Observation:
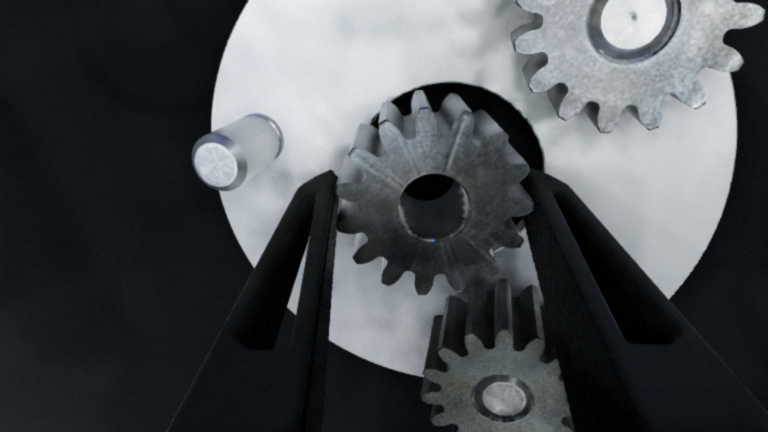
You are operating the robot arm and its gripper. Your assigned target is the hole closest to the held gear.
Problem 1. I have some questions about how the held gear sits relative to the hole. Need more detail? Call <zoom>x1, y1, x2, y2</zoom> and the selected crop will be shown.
<zoom>210, 0, 620, 410</zoom>
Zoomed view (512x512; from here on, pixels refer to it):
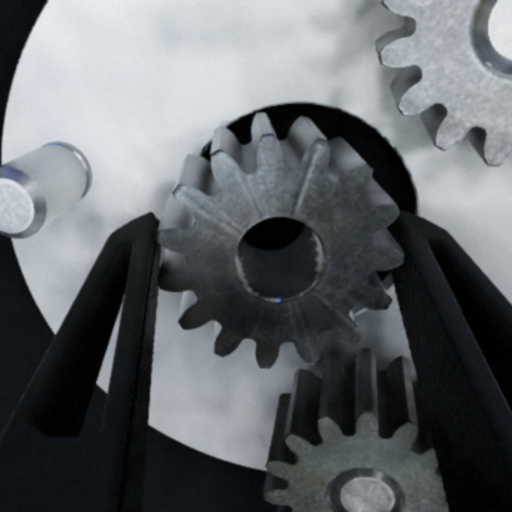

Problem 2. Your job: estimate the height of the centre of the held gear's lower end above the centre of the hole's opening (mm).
5.3

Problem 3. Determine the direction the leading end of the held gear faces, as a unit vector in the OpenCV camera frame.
[0.02, -0.36, 0.93]

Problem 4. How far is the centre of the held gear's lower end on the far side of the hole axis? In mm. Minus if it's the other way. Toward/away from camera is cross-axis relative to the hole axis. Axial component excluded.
-1.4

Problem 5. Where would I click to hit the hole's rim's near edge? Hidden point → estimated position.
(335, 108)

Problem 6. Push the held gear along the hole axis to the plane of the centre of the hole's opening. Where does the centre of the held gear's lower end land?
(273, 208)

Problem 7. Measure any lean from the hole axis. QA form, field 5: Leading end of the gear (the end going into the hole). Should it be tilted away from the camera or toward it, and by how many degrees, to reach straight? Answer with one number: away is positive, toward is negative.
-5°

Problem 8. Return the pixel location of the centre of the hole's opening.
(296, 222)

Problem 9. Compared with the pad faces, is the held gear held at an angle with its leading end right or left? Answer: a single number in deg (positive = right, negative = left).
0

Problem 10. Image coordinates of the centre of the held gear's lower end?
(270, 216)

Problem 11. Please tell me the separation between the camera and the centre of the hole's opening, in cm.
13.9 cm

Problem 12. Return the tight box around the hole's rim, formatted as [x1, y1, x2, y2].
[184, 103, 418, 325]
